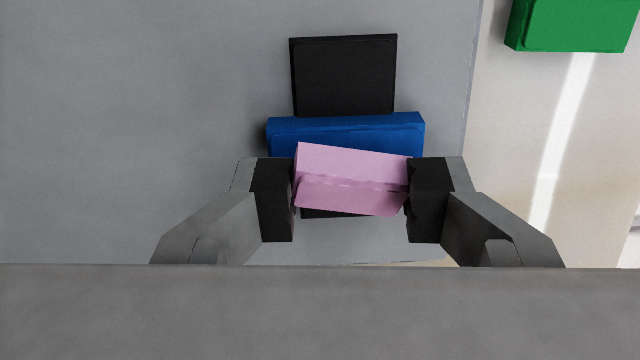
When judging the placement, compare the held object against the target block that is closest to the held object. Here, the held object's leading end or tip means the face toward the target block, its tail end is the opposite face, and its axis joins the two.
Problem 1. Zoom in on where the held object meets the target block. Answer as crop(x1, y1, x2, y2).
crop(260, 40, 570, 350)
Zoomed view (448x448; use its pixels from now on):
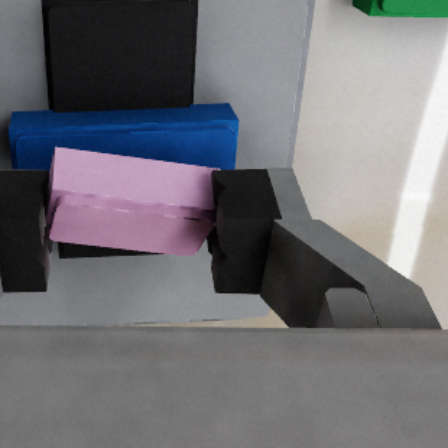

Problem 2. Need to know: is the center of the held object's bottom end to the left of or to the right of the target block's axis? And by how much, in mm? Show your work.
Leading end at [129, 182], target block at [124, 162]
Gap along the axis ≈ 9.2 mm
Pushed straight on, it lands at [125, 161]
Its miss has a component of 1.3 px right
Scale that way ≈ 4.75 px/mm
Offset = 1.3 / 4.75 = 0.3 mm
Answer: 0.3 mm right

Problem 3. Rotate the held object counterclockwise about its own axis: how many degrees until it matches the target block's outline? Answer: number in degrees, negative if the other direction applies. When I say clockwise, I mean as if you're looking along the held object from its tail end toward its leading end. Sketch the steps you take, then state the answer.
Across its leading end, its midline runs from [49, 171] to [206, 191]
Matched to the target block, that would run from [49, 181] to [210, 182]
So it's rolled about 12° clockwise
Answer: 12

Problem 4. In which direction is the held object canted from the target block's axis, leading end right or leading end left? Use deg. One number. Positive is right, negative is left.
7

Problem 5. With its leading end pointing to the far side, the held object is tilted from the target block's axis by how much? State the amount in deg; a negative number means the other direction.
-26

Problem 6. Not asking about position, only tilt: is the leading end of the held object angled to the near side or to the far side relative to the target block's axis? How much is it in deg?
26° to the near side

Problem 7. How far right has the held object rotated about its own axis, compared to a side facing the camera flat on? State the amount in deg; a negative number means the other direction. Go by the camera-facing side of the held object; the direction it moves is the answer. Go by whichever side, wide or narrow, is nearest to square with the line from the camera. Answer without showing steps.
14

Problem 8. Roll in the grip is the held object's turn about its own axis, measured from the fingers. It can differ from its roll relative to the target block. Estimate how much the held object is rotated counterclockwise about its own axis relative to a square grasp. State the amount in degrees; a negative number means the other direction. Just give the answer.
-13

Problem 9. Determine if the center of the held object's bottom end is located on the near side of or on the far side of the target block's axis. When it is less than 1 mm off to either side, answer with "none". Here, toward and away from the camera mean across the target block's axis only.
none

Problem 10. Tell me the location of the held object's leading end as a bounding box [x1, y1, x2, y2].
[44, 146, 220, 212]

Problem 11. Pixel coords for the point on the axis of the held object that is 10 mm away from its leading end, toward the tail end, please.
[129, 224]

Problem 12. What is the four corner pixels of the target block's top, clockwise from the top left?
[12, 136], [236, 127], [231, 187], [18, 196]

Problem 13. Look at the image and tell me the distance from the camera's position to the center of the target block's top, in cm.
13.6 cm

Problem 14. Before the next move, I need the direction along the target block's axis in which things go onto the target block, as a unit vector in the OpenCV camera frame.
[-0.02, -0.50, 0.87]

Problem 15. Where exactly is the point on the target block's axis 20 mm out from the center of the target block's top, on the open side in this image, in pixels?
[132, 211]

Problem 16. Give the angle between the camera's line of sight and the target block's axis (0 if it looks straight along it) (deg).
27
